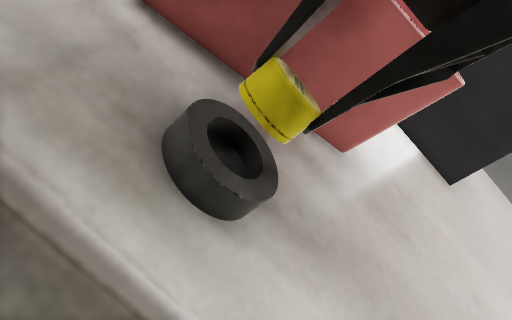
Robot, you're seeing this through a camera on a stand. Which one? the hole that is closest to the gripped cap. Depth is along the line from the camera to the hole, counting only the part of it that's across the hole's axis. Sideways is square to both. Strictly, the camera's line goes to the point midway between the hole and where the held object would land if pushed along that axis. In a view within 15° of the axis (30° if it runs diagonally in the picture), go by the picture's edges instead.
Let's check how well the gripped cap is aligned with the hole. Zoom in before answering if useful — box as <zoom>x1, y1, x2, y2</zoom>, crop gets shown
<zoom>130, 40, 320, 230</zoom>
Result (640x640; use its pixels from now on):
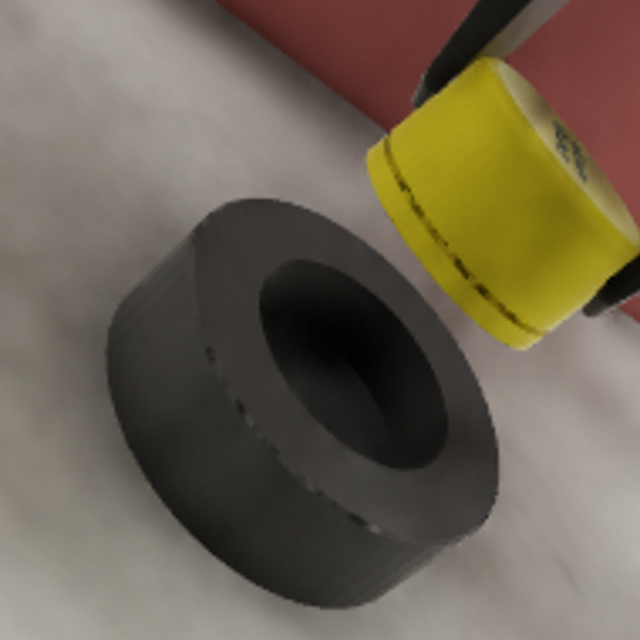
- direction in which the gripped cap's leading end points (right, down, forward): [-0.75, 0.58, 0.31]
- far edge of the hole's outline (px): [403, 323]
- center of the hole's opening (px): [357, 362]
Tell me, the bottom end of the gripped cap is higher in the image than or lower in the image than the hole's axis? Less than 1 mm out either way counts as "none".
higher
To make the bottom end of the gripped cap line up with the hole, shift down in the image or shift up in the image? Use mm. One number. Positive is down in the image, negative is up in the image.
3.7
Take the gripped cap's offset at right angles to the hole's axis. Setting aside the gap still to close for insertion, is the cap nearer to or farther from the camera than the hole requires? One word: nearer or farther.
nearer
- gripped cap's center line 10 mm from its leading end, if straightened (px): [506, 201]
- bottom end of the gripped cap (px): [449, 249]
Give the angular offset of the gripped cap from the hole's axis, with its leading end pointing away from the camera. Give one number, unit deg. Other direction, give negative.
-12
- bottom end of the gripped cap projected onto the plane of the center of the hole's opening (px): [322, 355]
